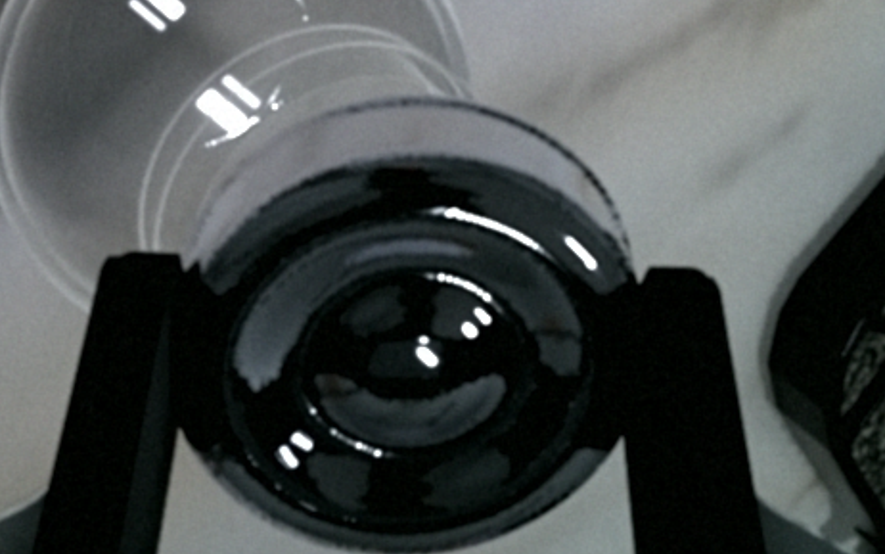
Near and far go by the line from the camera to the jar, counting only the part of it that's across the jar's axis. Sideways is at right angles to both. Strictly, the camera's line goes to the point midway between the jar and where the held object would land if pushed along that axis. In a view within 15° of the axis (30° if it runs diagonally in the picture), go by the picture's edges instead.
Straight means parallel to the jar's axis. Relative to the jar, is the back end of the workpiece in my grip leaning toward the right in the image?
No
